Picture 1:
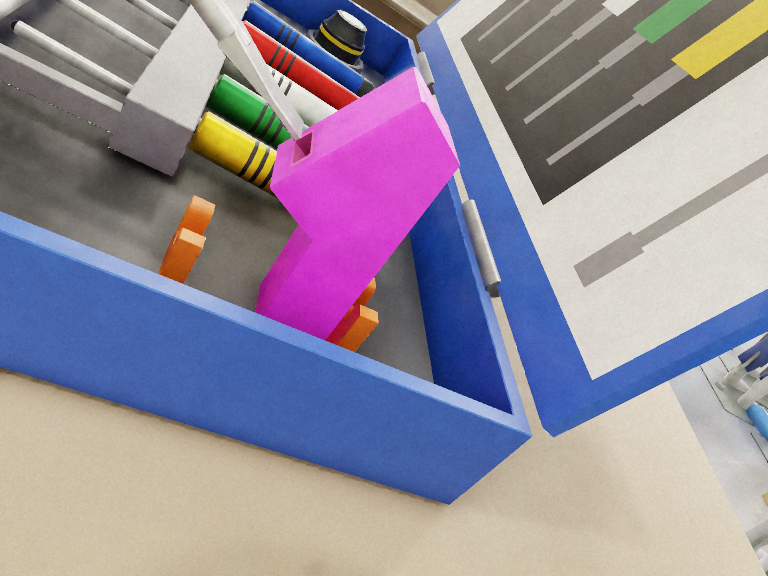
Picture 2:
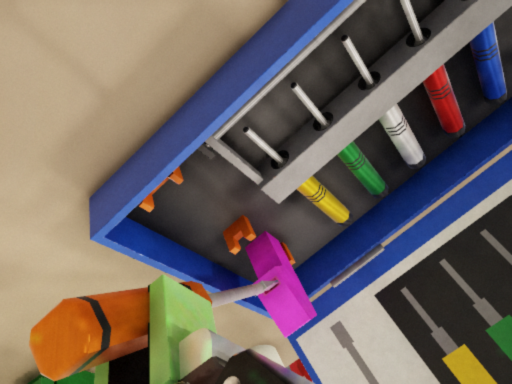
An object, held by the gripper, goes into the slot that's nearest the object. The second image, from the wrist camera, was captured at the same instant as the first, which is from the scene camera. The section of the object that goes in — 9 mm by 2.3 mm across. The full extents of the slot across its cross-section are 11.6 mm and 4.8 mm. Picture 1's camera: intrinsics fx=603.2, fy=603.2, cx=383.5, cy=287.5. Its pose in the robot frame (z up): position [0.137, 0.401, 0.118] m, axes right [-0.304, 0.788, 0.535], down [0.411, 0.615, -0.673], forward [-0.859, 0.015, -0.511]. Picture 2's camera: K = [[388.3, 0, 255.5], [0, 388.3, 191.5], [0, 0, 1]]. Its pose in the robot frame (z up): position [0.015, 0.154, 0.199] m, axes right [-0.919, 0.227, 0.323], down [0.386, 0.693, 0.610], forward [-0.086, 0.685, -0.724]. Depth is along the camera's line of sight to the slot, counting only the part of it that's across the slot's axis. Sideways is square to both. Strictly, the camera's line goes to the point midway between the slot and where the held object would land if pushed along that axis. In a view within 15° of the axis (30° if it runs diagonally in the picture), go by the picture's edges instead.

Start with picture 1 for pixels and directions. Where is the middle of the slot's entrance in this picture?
[302, 147]
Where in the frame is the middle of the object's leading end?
[299, 132]
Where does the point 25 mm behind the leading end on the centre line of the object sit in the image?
[231, 36]
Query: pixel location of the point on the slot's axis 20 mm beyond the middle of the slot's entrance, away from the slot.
[249, 73]
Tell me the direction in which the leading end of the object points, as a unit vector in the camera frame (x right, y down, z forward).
[0.50, 0.67, 0.56]
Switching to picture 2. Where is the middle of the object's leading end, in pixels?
[272, 284]
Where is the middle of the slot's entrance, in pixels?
[270, 286]
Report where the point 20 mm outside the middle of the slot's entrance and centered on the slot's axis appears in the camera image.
[258, 289]
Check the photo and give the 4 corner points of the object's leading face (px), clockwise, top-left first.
[266, 287], [277, 279], [279, 282], [268, 290]
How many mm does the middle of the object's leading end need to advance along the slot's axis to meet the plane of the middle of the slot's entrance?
2.4 mm
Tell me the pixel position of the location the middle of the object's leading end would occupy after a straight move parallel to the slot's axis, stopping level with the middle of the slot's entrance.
[274, 284]
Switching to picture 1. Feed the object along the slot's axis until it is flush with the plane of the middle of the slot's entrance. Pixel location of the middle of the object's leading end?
[305, 140]
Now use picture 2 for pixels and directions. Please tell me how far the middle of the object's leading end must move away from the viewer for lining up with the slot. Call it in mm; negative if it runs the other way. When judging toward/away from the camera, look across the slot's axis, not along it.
+2.8
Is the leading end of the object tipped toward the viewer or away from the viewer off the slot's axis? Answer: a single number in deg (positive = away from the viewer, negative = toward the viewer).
+1
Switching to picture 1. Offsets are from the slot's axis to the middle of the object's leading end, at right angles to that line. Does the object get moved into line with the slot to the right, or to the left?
left
